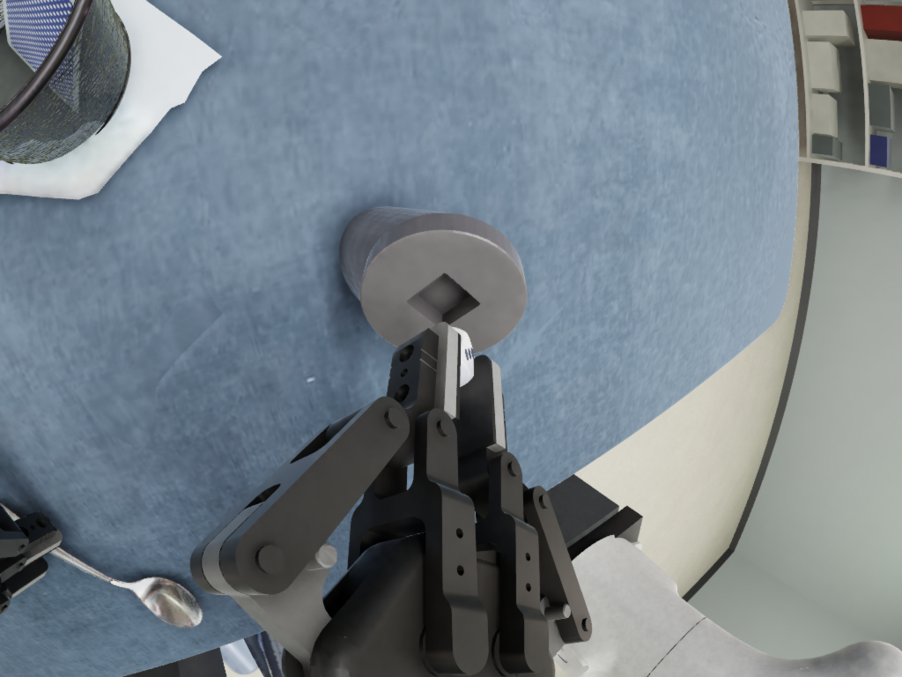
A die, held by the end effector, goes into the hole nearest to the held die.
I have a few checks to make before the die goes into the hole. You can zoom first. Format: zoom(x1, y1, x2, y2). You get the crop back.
zoom(390, 230, 530, 370)
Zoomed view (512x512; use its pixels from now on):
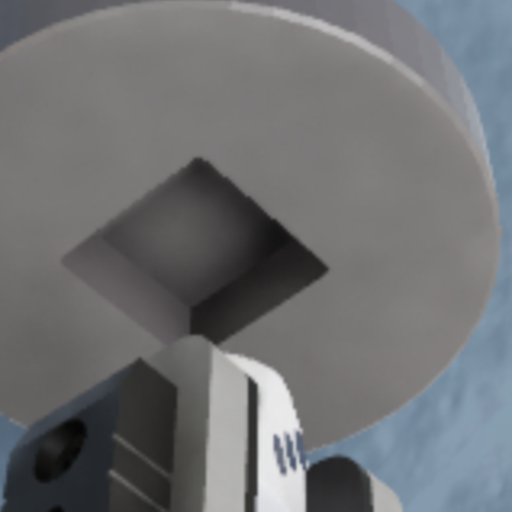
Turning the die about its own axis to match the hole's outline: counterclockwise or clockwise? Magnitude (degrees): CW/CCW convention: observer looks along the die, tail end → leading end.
counterclockwise, 25°
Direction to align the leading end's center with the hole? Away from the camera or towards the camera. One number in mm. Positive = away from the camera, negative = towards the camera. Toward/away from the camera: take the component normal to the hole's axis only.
2.5
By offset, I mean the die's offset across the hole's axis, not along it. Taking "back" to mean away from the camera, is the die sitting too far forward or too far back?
too far forward
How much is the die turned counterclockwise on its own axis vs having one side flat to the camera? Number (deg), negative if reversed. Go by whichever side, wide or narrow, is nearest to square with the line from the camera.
19
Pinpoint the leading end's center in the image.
x=212, y=407
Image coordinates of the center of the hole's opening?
x=194, y=265
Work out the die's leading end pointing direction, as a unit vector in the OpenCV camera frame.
[0.01, -0.72, 0.70]
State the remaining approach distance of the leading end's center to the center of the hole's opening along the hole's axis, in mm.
25.3 mm
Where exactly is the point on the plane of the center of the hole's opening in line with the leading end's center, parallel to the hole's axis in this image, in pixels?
x=212, y=248
